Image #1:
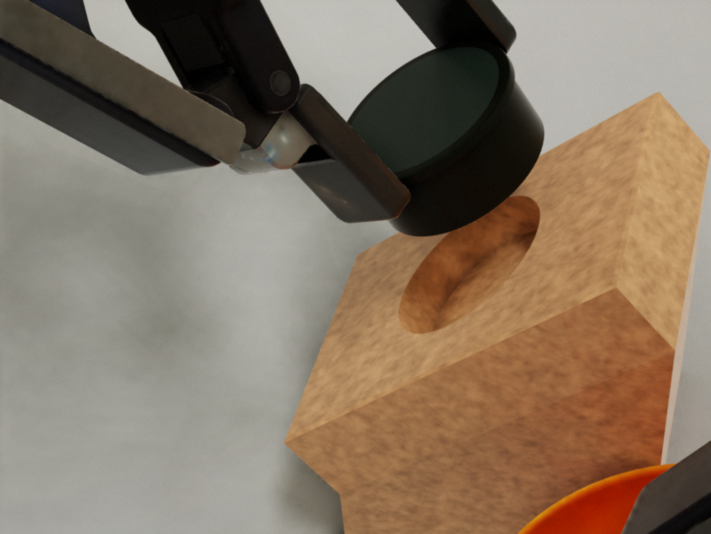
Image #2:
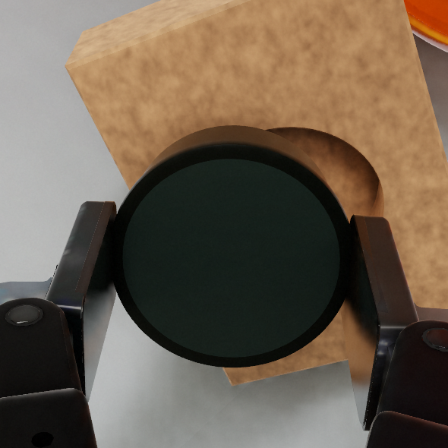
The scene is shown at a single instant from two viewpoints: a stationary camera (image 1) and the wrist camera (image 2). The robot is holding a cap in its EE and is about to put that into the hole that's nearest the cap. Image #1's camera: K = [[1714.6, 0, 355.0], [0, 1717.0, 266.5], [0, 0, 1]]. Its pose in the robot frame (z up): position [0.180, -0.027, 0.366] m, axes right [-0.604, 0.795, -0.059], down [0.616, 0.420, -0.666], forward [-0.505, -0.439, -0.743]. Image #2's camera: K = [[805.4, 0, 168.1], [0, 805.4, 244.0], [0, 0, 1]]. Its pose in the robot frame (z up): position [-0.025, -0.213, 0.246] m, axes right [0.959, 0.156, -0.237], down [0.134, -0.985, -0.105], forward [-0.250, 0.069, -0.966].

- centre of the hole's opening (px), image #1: (467, 263)
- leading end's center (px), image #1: (463, 168)
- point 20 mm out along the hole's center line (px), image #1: (414, 208)
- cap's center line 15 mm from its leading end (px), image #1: (431, 124)
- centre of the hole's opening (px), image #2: (287, 211)
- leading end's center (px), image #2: (232, 225)
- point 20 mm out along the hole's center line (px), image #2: (289, 261)
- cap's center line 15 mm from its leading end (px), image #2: (230, 252)
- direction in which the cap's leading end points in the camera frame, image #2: [0.10, -0.38, 0.92]
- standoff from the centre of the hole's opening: 18.7 mm
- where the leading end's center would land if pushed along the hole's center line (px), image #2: (235, 180)
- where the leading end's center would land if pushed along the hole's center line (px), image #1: (512, 221)

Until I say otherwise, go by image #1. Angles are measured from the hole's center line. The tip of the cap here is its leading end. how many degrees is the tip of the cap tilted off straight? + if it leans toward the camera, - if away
-11°

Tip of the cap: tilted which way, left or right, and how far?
6° to the left

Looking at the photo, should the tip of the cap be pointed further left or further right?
It should be pointed further right.

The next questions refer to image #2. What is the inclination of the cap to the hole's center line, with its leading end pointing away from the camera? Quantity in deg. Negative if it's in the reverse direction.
13

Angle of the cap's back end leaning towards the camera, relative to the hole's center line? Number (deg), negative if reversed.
13

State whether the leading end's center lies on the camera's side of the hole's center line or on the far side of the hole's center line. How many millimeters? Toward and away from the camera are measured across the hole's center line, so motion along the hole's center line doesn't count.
8.4 mm to the camera's side

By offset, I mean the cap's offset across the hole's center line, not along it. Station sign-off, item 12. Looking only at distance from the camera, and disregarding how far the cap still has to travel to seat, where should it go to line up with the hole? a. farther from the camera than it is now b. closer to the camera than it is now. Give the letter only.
a
